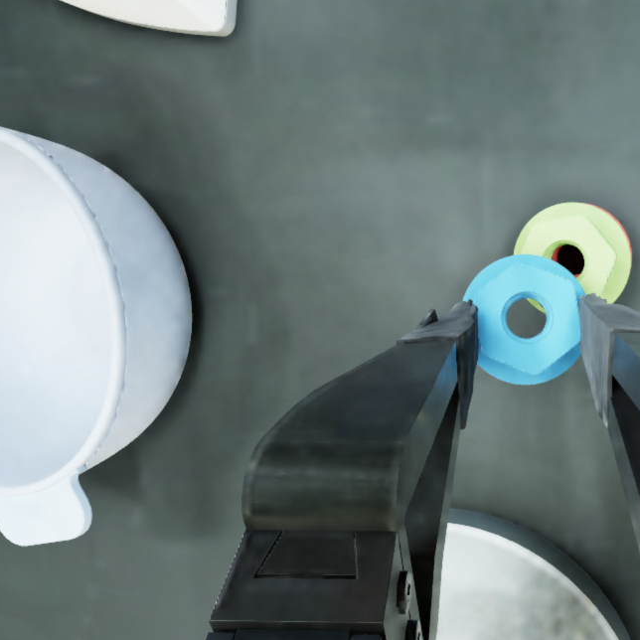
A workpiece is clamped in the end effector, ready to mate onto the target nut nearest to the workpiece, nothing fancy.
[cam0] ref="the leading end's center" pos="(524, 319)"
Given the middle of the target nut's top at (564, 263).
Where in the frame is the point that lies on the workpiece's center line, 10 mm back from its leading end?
(526, 317)
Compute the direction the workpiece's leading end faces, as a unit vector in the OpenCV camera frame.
[0.04, 0.06, 1.00]
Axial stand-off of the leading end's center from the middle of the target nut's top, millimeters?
Unclear from nearly end-on: about 3 to 20 mm. A look from the side would settle it.
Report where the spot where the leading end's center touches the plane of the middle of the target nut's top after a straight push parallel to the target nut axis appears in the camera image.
(531, 314)
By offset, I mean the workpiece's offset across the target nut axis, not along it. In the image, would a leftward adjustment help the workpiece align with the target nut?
No
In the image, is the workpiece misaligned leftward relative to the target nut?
Yes
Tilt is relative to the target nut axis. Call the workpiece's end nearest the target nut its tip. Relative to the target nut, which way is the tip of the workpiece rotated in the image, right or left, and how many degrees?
Left, 15 degrees
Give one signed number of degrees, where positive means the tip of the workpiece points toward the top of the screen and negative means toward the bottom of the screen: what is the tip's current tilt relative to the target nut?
-10
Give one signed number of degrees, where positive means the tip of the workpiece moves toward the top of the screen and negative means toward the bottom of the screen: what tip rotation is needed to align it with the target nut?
10
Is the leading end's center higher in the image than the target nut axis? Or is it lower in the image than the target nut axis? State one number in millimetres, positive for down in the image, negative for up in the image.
14.4
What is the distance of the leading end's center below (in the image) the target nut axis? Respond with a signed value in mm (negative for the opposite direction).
14.4
